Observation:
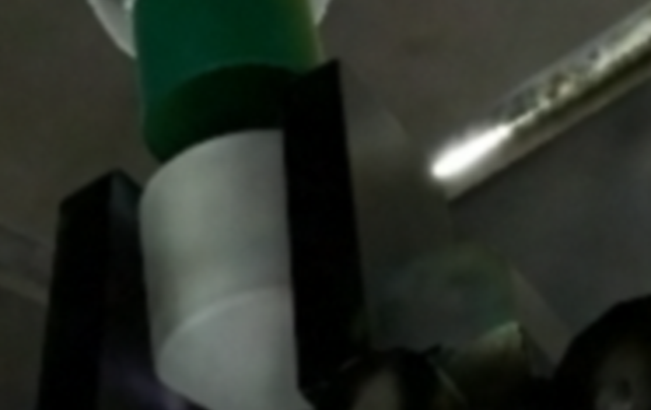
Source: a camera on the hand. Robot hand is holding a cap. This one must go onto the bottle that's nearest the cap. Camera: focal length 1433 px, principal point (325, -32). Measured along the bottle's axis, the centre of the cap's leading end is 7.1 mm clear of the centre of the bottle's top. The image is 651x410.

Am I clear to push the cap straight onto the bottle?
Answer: Not yet. Move the cap 4 mm closer to the camera. Then push it straight on.
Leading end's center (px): (249, 200)
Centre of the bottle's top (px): (239, 122)
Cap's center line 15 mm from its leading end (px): (270, 326)
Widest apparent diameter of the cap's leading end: 222 px
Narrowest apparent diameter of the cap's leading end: 133 px
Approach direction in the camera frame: [-0.17, -0.70, 0.70]
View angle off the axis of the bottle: 51 degrees
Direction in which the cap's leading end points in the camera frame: [-0.17, -0.69, 0.71]
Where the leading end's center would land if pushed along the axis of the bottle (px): (241, 146)
